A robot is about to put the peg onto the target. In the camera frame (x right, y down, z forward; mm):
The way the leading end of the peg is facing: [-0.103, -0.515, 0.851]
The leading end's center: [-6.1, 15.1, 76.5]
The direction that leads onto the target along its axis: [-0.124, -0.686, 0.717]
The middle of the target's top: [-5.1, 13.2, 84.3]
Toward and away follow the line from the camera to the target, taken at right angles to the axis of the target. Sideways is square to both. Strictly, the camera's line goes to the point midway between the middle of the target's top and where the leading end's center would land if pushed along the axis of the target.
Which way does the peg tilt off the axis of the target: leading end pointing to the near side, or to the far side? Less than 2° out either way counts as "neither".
Far side
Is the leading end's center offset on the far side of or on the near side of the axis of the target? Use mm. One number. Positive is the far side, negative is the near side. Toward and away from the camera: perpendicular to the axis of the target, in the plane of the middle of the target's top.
-4
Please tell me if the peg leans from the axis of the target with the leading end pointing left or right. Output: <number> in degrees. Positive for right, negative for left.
1
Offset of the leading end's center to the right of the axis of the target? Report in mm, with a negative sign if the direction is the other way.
-2
